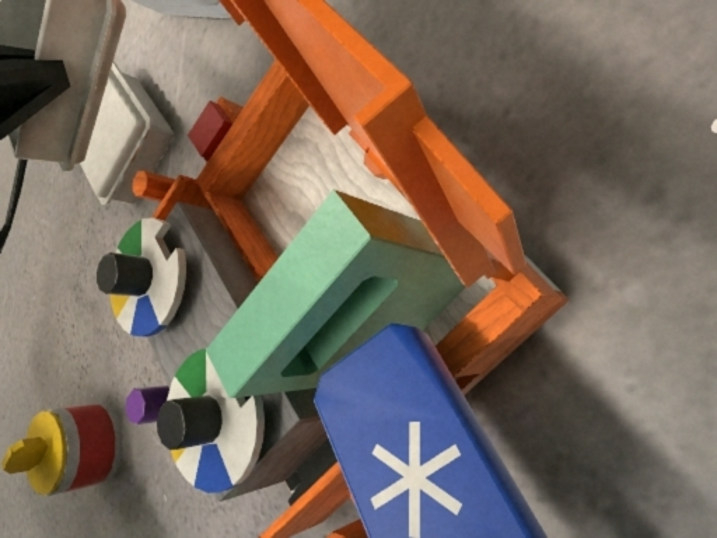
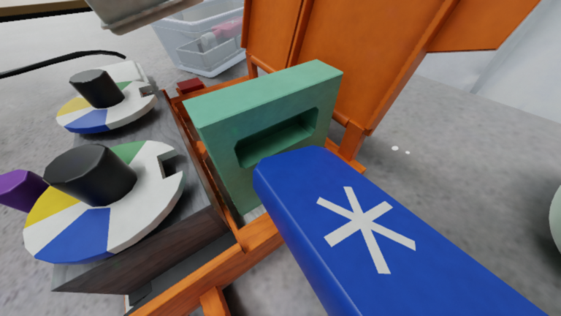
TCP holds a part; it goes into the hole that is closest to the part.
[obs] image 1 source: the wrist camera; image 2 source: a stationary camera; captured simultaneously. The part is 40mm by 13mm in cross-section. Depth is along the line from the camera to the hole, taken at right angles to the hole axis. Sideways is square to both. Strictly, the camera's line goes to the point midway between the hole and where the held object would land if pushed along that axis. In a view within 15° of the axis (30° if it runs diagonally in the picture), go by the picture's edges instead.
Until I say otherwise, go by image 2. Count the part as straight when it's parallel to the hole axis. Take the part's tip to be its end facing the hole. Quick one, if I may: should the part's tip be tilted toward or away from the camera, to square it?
Toward

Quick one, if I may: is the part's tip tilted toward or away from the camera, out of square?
Away

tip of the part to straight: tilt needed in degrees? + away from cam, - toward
-9°

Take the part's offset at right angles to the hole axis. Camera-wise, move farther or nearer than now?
Nearer

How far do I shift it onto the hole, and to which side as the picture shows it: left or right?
5.4 mm to the right

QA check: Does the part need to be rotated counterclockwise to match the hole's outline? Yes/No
Yes
